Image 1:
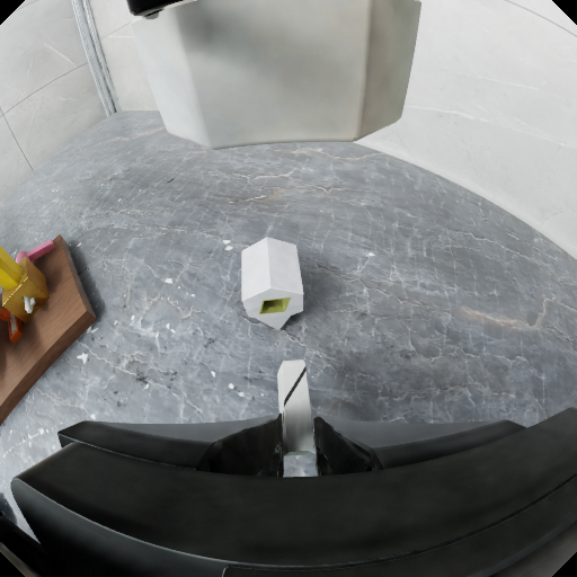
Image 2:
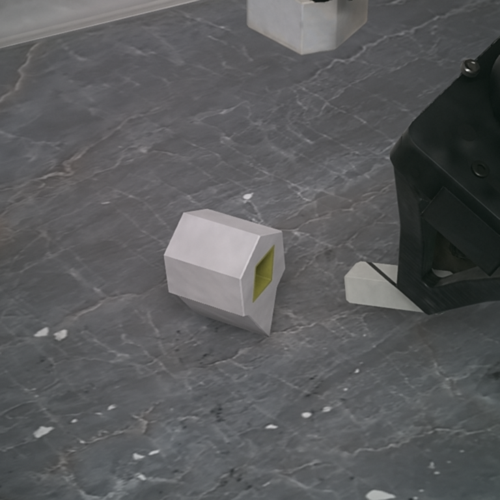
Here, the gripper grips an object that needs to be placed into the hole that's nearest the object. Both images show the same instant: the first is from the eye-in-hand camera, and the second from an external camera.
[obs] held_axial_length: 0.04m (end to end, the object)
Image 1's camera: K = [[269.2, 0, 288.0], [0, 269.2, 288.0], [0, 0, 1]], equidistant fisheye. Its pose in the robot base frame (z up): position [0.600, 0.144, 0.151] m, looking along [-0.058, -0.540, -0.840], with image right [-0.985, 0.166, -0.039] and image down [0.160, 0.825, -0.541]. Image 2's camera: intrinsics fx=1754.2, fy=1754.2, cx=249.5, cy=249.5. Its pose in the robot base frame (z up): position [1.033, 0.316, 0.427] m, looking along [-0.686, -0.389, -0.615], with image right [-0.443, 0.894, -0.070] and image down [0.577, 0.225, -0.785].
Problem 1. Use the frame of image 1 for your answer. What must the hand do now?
Swing the object's back end 13° away from the camera, pivoting on its leading end. Shift the object 5.0 mm left and 4.2 mm away from the camera. Then slide it straight in.

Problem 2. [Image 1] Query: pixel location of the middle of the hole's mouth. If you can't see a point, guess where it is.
(274, 306)

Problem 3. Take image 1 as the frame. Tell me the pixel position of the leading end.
(290, 364)

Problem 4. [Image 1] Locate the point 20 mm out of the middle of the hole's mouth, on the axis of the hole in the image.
(277, 342)

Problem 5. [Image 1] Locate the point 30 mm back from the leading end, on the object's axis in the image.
(296, 429)

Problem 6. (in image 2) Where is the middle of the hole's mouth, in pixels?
(263, 273)

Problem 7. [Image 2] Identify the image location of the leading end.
(350, 281)

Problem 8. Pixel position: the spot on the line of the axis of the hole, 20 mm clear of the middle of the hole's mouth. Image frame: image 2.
(312, 288)

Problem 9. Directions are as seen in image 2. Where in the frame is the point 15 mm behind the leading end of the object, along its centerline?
(387, 285)

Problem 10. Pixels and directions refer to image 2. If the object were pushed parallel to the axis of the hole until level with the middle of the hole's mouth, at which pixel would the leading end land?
(269, 256)

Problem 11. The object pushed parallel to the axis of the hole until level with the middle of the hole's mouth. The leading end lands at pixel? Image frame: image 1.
(283, 301)
